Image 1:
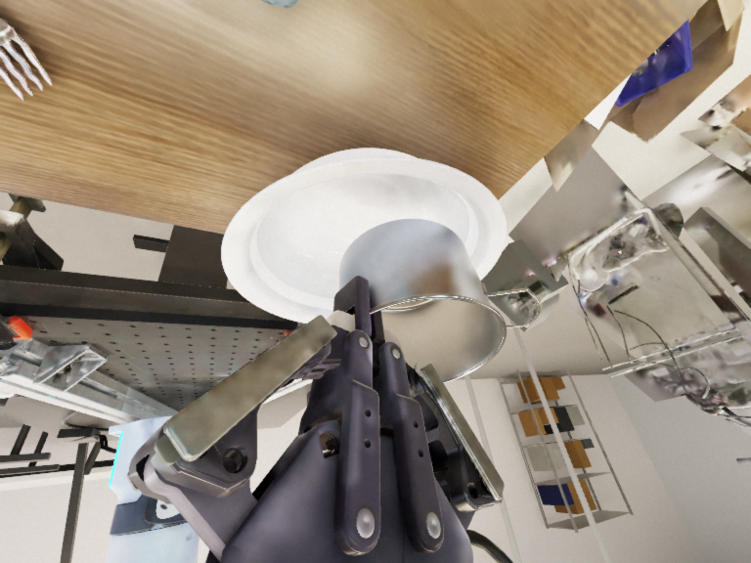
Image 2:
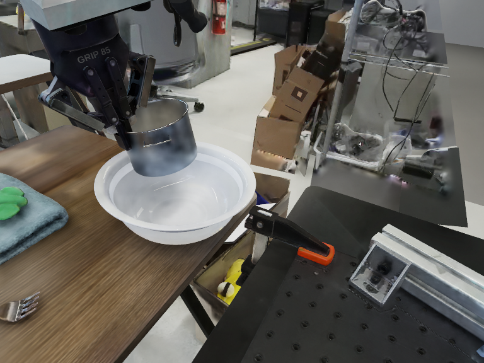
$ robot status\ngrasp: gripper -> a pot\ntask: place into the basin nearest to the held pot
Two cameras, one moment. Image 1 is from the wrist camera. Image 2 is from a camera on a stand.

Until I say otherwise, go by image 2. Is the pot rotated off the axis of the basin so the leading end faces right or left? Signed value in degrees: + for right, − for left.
13
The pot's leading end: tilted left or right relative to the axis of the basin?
Right
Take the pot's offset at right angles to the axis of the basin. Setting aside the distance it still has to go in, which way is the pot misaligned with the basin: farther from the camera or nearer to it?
Farther
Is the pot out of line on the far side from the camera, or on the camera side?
On the far side from the camera, 28.8 mm.
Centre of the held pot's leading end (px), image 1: (402, 270)
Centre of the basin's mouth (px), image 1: (367, 274)
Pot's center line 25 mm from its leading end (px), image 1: (408, 297)
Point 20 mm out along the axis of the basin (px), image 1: (369, 296)
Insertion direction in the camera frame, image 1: [-0.12, -0.85, 0.52]
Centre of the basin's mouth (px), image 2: (179, 177)
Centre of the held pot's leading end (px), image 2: (165, 158)
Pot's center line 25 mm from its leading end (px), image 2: (160, 142)
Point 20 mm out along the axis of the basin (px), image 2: (179, 165)
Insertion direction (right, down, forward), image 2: [-0.07, 0.83, 0.56]
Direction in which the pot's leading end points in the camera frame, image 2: [0.15, 0.80, 0.58]
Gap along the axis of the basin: 14.4 mm
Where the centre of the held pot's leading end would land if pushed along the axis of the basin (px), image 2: (166, 167)
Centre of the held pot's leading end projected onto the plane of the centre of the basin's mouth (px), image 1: (399, 254)
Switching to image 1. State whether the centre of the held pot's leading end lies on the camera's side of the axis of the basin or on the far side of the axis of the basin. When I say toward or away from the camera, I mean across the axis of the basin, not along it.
Camera's side
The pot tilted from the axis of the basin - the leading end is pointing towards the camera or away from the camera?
Away
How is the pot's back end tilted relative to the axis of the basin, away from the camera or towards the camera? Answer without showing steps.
Towards
